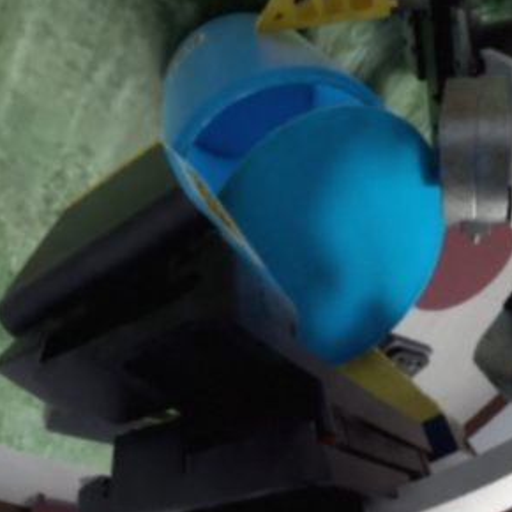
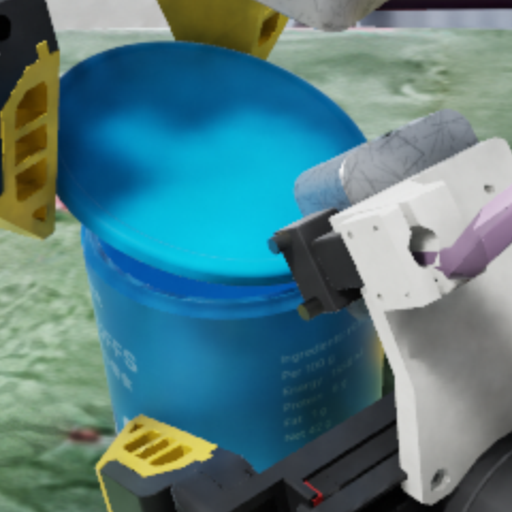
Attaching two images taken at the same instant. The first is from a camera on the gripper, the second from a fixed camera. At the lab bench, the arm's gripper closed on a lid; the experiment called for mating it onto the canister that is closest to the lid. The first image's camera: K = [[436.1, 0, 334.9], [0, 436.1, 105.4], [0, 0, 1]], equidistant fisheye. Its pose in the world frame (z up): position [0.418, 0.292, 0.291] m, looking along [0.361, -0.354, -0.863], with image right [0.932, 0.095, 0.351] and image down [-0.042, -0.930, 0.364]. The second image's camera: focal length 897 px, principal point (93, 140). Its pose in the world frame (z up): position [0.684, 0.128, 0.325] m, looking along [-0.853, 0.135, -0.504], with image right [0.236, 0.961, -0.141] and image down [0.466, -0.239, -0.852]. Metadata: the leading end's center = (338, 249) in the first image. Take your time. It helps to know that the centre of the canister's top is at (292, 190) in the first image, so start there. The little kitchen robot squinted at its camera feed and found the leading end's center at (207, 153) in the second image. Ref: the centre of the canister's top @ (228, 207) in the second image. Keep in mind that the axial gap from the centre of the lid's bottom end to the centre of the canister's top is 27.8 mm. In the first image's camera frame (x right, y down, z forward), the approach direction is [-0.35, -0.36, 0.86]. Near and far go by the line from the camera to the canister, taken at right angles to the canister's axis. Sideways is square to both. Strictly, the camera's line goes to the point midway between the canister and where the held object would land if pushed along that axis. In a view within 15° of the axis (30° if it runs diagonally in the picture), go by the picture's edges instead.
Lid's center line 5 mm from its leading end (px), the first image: (346, 254)
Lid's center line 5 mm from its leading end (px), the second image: (211, 140)
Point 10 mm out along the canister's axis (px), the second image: (226, 181)
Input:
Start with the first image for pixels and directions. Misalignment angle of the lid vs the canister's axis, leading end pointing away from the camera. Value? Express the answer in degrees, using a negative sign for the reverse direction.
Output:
6
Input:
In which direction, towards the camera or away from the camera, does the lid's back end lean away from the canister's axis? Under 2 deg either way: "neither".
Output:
Towards
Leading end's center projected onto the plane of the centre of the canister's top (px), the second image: (214, 229)
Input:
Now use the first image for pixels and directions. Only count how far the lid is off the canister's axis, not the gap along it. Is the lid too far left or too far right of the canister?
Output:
right
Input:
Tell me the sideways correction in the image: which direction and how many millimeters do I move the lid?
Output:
Left, 4.5 mm
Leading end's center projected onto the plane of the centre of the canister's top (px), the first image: (313, 205)
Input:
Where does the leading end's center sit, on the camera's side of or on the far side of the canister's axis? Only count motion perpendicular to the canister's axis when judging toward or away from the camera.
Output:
Far side
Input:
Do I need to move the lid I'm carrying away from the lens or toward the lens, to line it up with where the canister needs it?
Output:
I need to move it toward the lens.
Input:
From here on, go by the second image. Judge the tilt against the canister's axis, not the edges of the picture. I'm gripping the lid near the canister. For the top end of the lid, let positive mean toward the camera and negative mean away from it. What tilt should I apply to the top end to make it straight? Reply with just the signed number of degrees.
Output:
-9
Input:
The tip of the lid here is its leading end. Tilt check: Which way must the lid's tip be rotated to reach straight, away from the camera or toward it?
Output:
The tip must be rotated 9° toward the camera.
